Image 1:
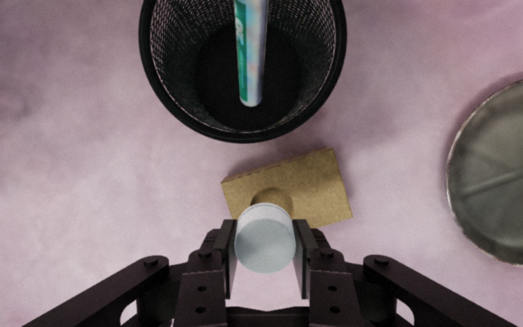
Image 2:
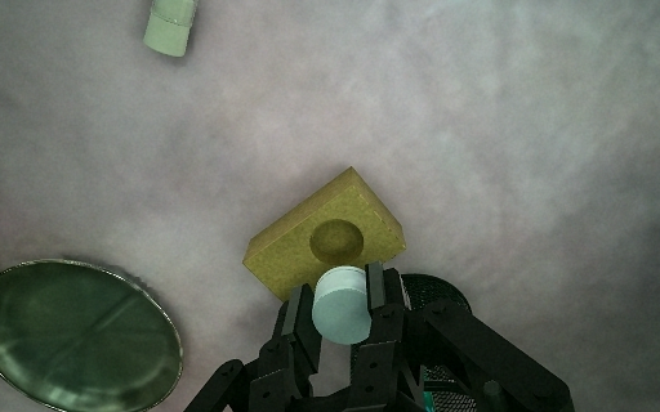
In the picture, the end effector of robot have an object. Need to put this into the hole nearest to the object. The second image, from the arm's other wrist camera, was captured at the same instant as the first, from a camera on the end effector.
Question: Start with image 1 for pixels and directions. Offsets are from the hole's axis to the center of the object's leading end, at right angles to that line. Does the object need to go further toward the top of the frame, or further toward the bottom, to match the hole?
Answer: Further toward the bottom
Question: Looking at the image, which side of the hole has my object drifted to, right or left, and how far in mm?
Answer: Left, 5.2 mm
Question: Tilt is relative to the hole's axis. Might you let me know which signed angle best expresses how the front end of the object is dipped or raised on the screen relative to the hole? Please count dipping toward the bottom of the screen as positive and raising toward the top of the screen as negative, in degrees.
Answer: -8°
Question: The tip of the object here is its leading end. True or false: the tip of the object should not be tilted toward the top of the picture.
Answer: True
